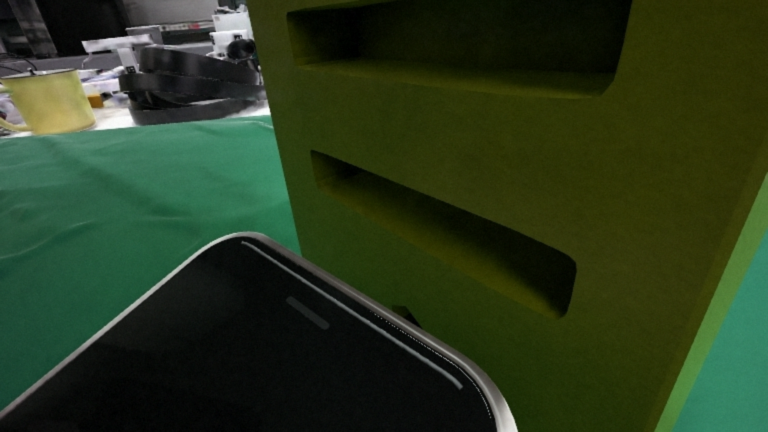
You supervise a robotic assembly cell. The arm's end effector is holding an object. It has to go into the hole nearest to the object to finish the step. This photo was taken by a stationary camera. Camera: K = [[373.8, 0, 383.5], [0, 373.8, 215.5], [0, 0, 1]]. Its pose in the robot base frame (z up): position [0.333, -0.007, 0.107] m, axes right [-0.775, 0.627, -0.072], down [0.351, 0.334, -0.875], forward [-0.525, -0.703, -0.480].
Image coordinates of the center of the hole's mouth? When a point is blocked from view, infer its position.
(399, 211)
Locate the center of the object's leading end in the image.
(352, 293)
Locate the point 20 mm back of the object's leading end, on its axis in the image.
(267, 387)
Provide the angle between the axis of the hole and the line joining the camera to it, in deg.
55.9°
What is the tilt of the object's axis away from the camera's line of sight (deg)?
76.3°
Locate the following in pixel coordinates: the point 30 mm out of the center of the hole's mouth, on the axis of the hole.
(272, 269)
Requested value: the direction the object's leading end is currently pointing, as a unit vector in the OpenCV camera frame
[0.63, -0.65, 0.43]
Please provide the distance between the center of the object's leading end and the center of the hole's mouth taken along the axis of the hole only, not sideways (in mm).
20.1 mm
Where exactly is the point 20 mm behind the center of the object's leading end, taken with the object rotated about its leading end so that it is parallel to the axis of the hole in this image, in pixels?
(244, 353)
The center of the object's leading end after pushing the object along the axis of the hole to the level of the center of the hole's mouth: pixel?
(430, 249)
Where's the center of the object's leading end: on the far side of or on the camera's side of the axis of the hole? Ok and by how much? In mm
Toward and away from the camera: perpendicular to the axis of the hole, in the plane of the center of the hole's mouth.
Camera's side, 3.9 mm
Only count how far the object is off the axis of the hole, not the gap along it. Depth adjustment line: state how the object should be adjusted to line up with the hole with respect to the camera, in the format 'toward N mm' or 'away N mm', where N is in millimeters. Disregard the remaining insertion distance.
away 3.9 mm
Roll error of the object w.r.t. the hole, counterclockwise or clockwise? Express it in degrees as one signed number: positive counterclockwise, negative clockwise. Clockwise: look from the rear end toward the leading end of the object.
-1.8
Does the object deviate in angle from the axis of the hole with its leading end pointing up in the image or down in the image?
Up
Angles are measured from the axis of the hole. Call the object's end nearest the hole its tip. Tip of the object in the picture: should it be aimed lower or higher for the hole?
lower
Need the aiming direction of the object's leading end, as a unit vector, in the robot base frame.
[-0.94, -0.13, 0.31]
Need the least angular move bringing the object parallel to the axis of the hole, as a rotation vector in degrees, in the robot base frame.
[0, -18, -7]
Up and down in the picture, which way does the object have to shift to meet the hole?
Up
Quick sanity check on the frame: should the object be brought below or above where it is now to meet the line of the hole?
Above
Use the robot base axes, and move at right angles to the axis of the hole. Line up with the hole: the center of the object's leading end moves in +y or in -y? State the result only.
-y
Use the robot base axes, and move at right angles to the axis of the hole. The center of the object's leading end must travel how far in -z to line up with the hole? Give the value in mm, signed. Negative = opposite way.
-5.5
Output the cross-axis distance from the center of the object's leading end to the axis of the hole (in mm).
11.0 mm
